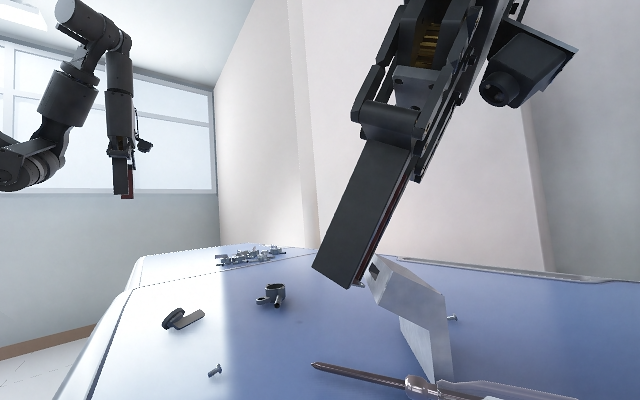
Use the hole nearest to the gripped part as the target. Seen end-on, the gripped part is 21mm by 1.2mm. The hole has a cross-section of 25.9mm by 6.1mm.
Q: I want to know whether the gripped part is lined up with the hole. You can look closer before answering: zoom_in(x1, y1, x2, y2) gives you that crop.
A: zoom_in(320, 230, 420, 330)
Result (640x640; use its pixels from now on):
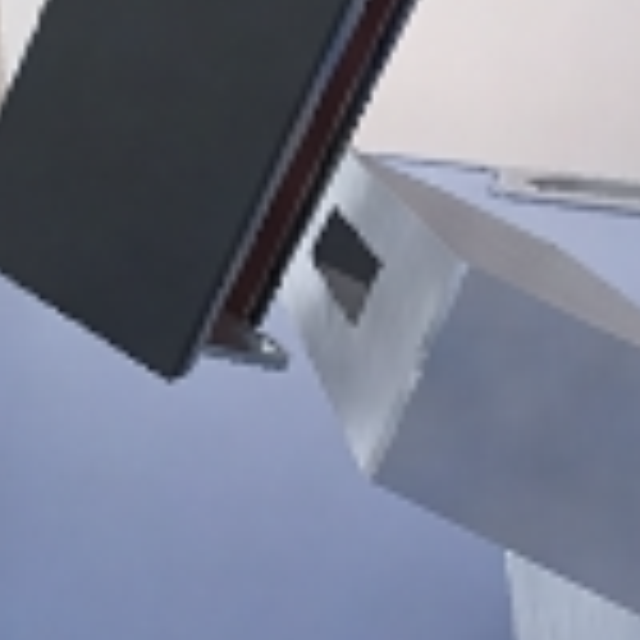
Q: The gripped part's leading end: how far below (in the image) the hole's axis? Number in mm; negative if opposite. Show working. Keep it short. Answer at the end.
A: Leading end at [288, 361], hole at [342, 259]
Gap along the axis ≈ 1.9 mm
Pushed straight in, it lands at [308, 371]
Its miss has a component of 115.3 px down in the image
Scale that way ≈ 11.21 px/mm
Offset = 115.3 / 11.21 = 10.3 mm
=> 10.3
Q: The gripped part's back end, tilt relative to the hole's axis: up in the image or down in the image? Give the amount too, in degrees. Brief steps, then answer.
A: Leading end at [288, 361]
10 mm back along its center line: [186, 312]
If it were straight, that would be at [186, 311]
The difference has a component of 1.5 px down in the image
At about 11.47 px/mm, that's 1.5 / 11.47 = 0.1 mm
Its back end leans asin(0.1 / 10) = 1° that way, so its leading end points up in the image
=> Down, 1 degree
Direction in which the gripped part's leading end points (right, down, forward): [0.91, 0.41, -0.06]
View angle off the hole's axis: 76 degrees
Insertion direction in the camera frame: [0.90, 0.42, -0.09]
